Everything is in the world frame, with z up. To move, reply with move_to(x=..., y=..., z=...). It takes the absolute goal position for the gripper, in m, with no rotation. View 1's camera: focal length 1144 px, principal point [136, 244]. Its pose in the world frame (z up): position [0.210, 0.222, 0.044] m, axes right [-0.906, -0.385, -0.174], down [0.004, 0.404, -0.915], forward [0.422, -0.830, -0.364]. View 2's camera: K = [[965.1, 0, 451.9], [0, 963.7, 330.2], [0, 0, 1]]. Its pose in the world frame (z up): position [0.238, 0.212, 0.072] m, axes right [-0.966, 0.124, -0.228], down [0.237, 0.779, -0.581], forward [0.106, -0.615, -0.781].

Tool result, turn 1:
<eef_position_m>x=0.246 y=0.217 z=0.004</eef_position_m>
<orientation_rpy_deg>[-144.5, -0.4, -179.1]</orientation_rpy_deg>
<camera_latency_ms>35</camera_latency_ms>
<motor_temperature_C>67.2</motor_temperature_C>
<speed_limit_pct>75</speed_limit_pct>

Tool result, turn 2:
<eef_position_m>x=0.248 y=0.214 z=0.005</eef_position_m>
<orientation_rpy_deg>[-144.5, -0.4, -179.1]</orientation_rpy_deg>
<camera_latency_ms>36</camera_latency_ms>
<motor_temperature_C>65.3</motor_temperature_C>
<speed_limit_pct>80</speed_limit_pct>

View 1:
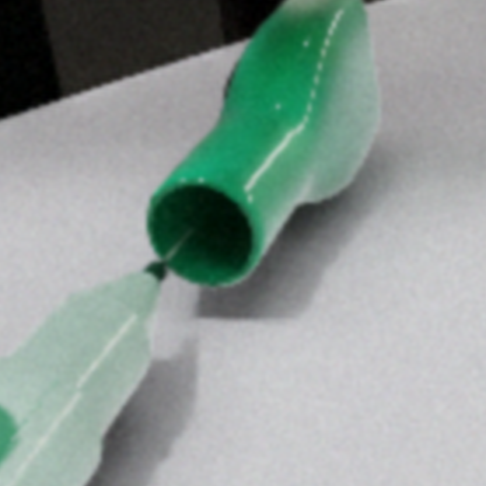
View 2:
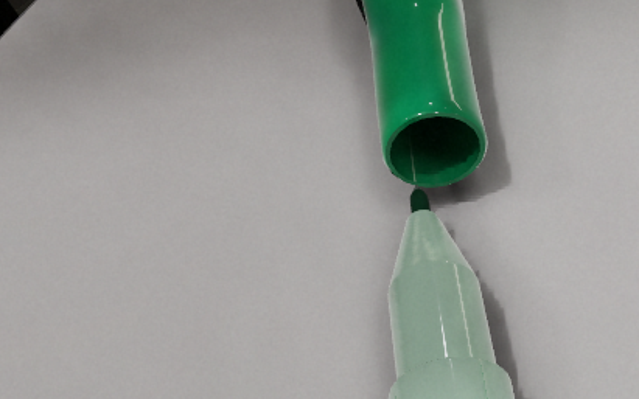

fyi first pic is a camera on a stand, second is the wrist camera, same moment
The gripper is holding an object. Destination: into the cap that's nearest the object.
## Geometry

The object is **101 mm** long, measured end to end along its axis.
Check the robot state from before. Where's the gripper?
x=0.248 y=0.214 z=0.005
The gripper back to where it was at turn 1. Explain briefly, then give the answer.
Now at x=0.248 y=0.214 z=0.005
Move by x=-0.002 y=0.003 z=-0.001
x: 0.248 - 0.002 = 0.246
y: 0.214 + 0.003 = 0.217
z: 0.005 - 0.001 = 0.004
Answer: move_to(x=0.246, y=0.217, z=0.004)
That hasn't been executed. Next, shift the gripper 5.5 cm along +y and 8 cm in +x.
move_to(x=0.328, y=0.269, z=0.005)
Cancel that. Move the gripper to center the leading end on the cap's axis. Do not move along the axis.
move_to(x=0.245, y=0.214, z=0.006)
